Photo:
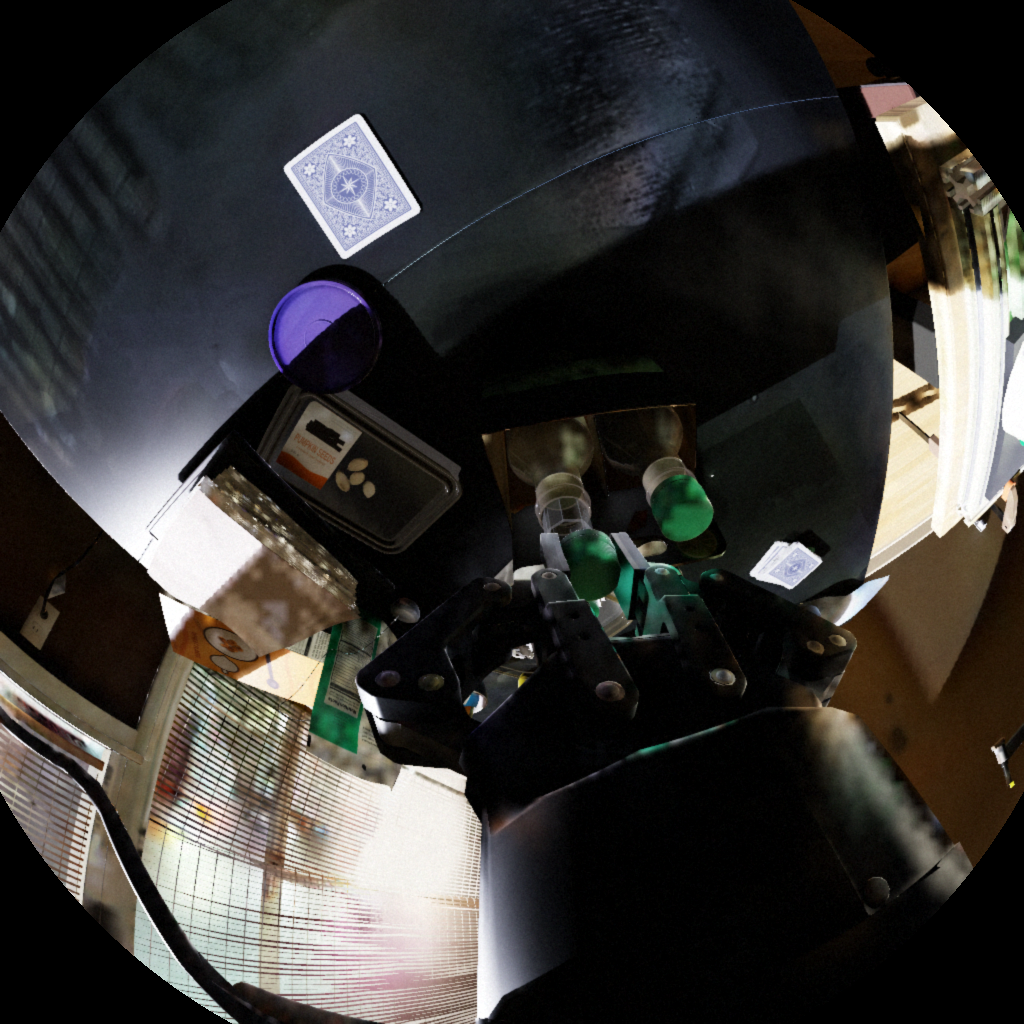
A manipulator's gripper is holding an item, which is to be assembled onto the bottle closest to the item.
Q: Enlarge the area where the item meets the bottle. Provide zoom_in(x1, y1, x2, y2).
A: zoom_in(510, 470, 630, 590)
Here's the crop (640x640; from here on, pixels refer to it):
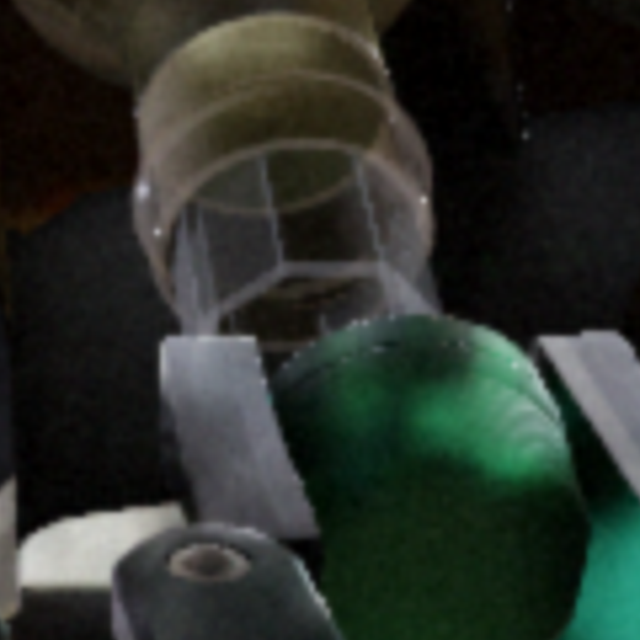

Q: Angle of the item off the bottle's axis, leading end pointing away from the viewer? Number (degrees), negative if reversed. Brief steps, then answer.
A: If it were straight, the item would be seen about 48° from end-on
It's seen about 41° from end-on
Its rear end leans 48 - 41 = 7° toward the viewer, so its leading end points away from the viewer
Final answer: 7

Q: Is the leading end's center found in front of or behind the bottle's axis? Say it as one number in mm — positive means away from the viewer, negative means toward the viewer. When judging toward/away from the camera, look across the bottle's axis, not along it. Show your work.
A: Leading end at (396, 438), bottle at (315, 353)
Gap along the axis ≈ 4.7 mm
Pushed straight on, it lands at (387, 396)
Its miss has a component of 57.2 px away from the viewer
Scale that way ≈ 8.62 px/mm
Offset = 57.2 / 8.62 = 6.6 mm
Final answer: 6.6
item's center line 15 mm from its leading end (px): (427, 568)
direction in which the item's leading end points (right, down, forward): [-0.01, -0.56, 0.83]
